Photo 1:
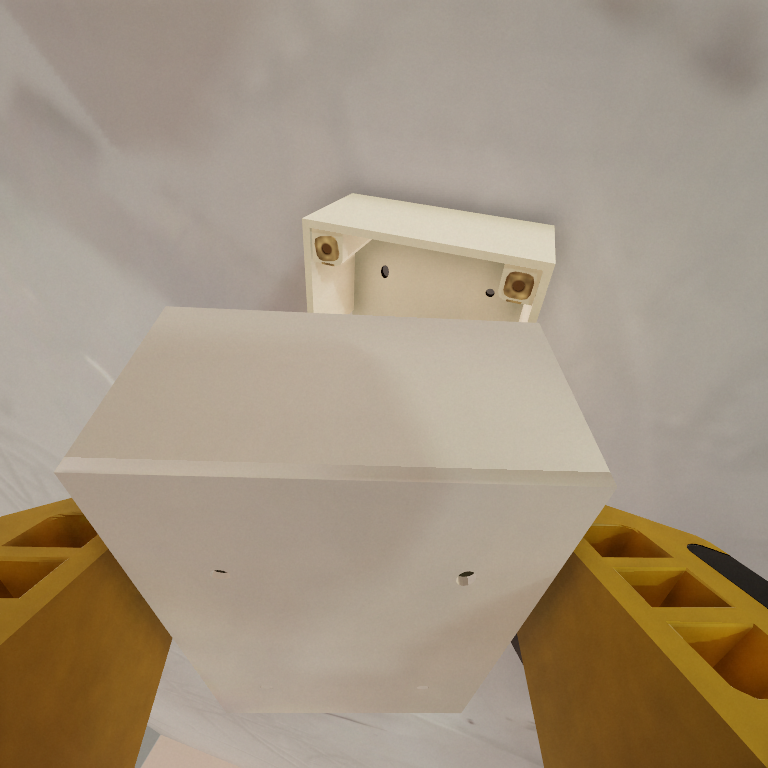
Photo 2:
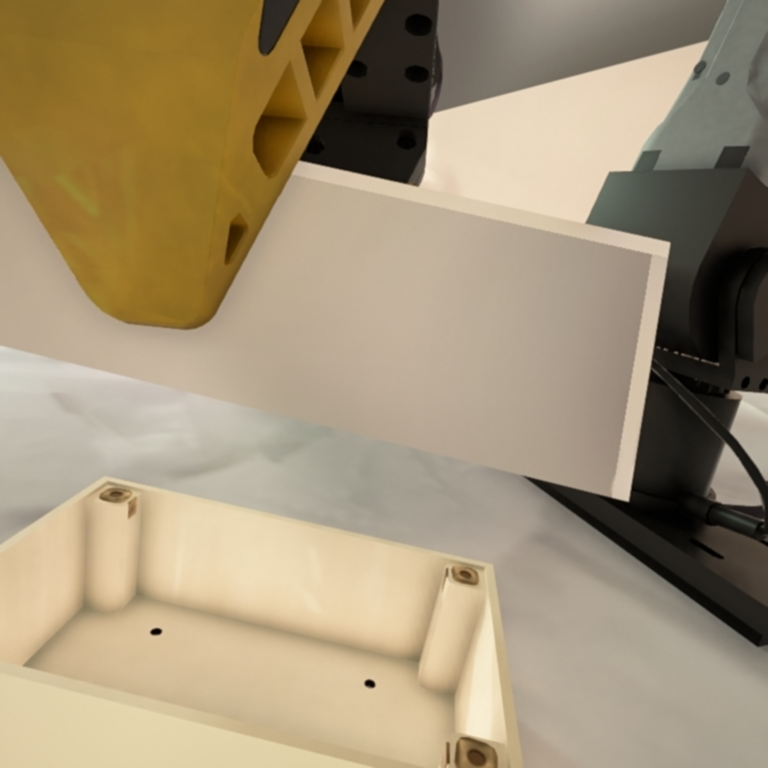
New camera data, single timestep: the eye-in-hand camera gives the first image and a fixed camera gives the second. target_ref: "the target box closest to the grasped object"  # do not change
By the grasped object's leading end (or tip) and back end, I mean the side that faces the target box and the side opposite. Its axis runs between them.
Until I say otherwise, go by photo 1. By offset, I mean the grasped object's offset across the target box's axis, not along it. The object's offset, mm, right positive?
-1 mm
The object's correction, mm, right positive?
1 mm
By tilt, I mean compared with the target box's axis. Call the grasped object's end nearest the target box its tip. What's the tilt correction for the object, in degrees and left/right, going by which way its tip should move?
19° right
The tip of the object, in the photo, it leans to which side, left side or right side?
left
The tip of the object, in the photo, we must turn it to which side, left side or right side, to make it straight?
right
